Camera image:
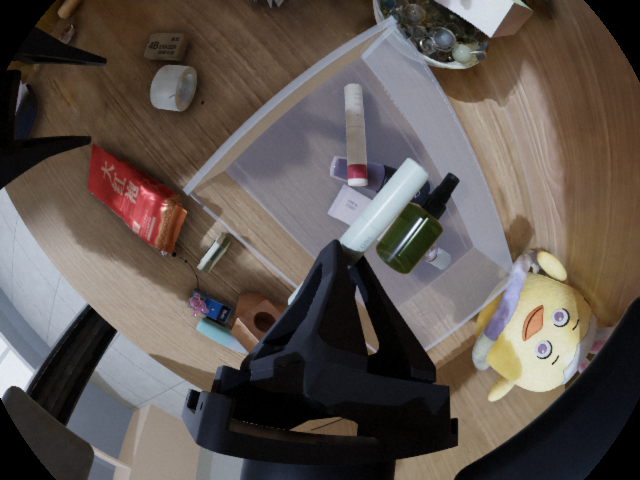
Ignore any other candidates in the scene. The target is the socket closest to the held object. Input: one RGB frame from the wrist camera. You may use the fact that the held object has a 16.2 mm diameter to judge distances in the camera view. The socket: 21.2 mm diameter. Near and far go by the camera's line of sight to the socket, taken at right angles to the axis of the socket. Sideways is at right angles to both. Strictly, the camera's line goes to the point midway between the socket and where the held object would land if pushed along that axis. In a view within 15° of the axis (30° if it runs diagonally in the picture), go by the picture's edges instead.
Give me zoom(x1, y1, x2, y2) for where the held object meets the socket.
zoom(220, 260, 350, 390)
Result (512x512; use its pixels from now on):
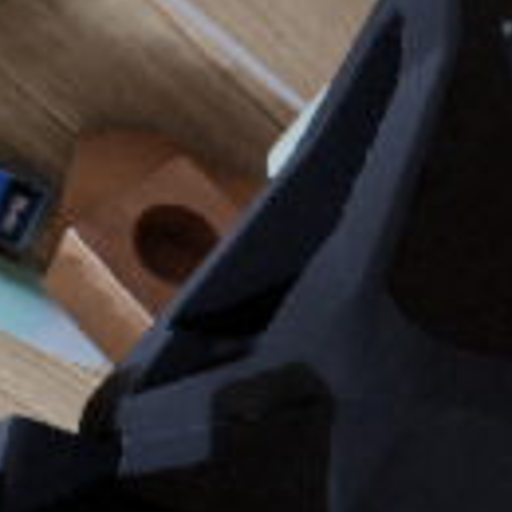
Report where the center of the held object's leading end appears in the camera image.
(308, 181)
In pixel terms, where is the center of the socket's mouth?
(178, 244)
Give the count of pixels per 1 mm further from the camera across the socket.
3.6
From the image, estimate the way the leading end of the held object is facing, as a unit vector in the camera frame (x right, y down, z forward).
[-0.56, 0.71, 0.42]
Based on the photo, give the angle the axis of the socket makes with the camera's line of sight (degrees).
35°
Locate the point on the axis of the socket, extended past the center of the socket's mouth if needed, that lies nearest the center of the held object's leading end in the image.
(288, 82)
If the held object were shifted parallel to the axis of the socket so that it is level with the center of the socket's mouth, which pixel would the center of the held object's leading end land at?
(188, 330)
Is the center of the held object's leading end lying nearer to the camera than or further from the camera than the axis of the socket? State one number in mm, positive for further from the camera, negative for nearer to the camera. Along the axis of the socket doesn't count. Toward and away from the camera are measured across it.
-16.8
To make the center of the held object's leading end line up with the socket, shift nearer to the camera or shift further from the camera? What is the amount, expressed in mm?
further, 16.8 mm
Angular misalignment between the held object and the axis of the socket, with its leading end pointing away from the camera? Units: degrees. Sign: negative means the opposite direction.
-7
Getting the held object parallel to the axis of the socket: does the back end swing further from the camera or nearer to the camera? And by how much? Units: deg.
nearer, 7°
